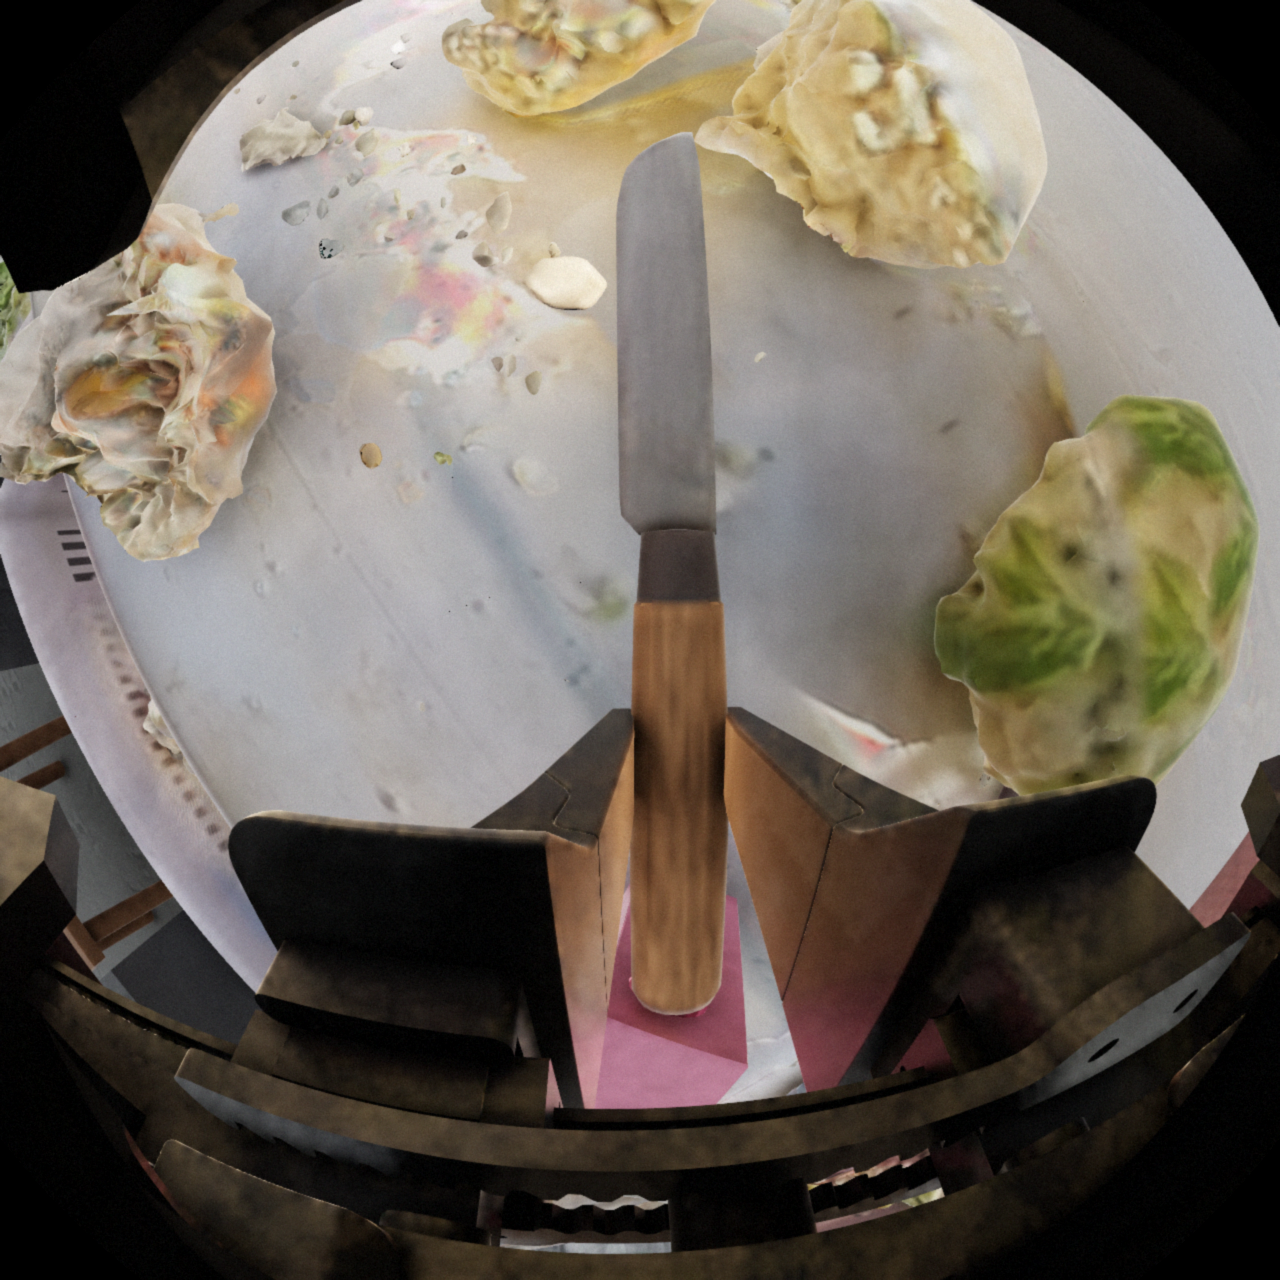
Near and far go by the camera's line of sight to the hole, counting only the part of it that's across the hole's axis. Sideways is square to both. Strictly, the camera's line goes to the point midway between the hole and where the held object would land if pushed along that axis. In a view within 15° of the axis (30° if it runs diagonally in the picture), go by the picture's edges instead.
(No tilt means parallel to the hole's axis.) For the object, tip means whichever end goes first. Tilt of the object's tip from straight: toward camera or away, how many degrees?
Away, 13°
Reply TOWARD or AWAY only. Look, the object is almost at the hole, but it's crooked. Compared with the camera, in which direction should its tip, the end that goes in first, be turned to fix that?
TOWARD
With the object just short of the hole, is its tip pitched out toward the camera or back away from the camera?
Back away from the camera
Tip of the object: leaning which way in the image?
Right
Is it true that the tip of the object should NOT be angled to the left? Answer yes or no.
no
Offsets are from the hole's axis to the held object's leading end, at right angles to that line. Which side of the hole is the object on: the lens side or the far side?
the lens side
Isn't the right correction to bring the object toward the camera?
No
